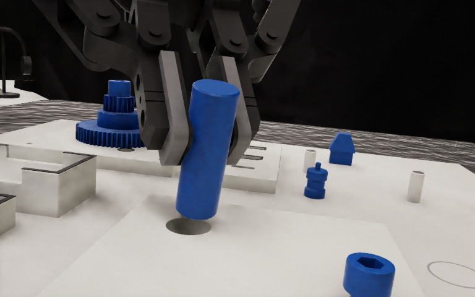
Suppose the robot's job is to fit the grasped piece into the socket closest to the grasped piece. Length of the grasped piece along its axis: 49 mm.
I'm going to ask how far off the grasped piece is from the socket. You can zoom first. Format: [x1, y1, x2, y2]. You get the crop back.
[80, 50, 290, 260]
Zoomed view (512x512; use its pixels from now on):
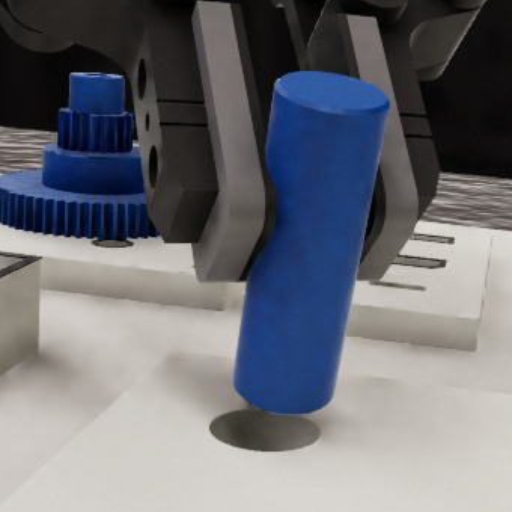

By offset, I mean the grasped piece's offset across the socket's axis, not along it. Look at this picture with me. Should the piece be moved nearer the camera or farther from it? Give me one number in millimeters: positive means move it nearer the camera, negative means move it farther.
+2.3 mm

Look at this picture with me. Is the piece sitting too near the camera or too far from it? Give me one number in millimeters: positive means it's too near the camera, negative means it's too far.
-2.3 mm

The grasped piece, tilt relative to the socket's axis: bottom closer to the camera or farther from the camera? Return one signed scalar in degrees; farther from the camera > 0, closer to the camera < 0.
14

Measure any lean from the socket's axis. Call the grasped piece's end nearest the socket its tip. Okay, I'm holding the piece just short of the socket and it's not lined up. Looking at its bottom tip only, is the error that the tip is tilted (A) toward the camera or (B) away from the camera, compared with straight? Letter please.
B

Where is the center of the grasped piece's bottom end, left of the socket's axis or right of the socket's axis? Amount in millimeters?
right, 2.3 mm

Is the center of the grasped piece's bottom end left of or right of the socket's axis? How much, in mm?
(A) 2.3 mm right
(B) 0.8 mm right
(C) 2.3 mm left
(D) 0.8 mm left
A
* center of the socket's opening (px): (265, 428)
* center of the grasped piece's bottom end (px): (283, 386)
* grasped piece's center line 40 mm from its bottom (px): (323, 148)
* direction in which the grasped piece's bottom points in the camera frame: [-0.18, 0.89, 0.42]
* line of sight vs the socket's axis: 68 deg
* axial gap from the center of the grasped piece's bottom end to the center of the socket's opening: 6.0 mm
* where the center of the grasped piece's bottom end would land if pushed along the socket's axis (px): (280, 423)
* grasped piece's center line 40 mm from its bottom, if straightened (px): (302, 129)
